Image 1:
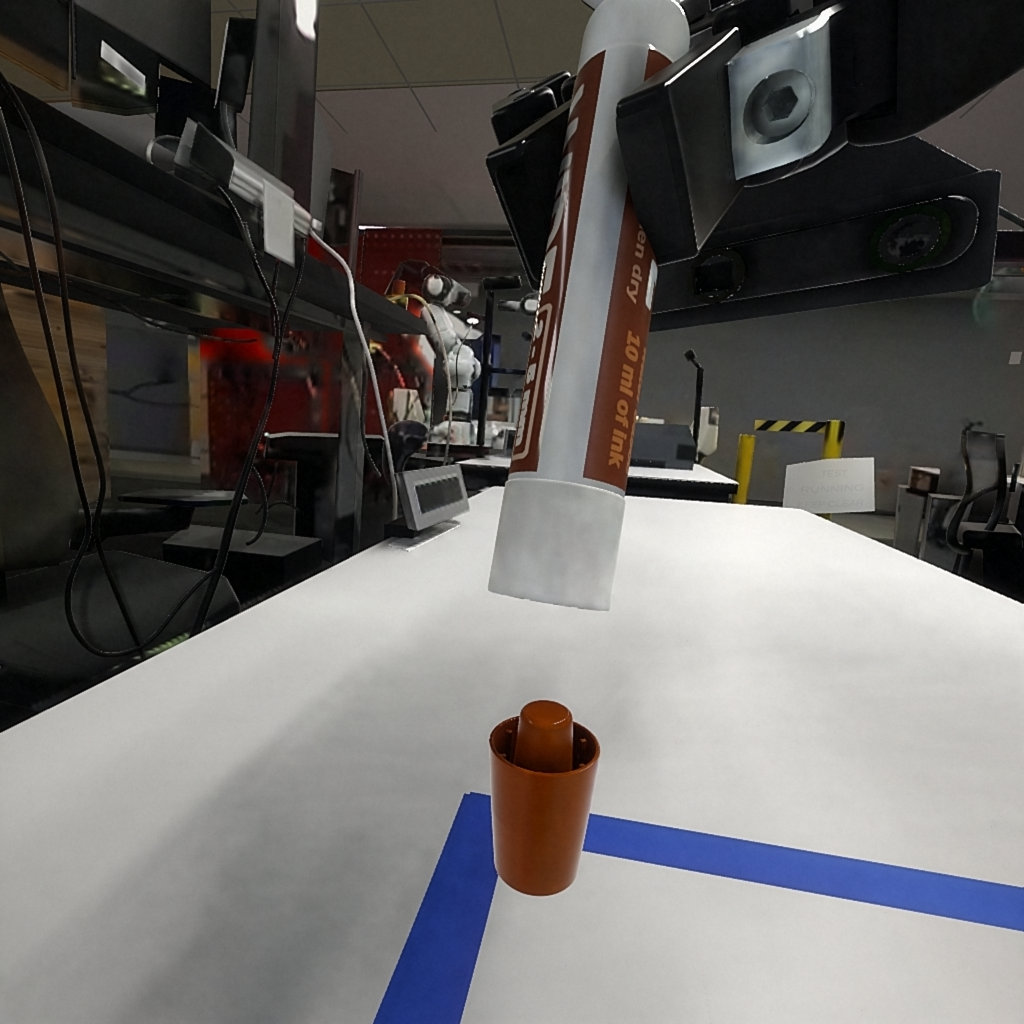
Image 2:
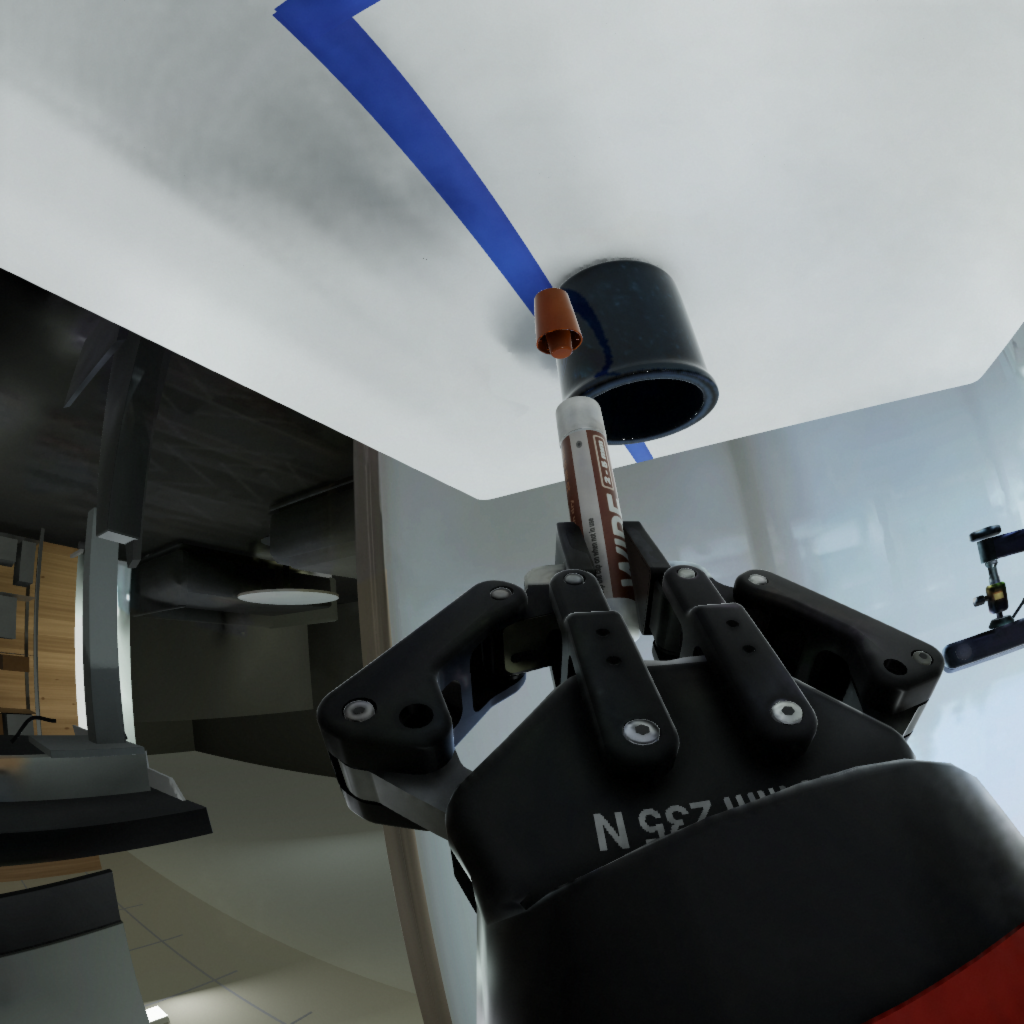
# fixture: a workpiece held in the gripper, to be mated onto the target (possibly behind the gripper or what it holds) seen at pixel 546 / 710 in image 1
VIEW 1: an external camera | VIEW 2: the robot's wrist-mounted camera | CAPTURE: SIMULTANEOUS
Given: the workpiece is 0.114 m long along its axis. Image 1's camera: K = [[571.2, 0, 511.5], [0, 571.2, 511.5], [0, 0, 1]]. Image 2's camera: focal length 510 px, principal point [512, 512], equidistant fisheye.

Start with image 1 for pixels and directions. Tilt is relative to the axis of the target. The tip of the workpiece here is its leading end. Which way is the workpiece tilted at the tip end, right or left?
Left

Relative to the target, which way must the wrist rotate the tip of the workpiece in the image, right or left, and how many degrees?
Right, 5 degrees

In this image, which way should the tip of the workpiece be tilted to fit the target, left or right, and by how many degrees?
Right, 5 degrees

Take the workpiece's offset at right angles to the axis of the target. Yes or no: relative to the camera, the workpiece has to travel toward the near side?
No

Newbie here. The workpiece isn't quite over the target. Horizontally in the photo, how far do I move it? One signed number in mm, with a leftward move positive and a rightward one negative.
-1.0 mm

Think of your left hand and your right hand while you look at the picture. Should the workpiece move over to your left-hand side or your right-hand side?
It should move over to the right-hand side.

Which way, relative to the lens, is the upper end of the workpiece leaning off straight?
Away from the lens

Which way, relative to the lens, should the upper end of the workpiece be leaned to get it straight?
Toward the lens

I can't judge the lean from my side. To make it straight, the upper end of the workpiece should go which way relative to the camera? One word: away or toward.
toward
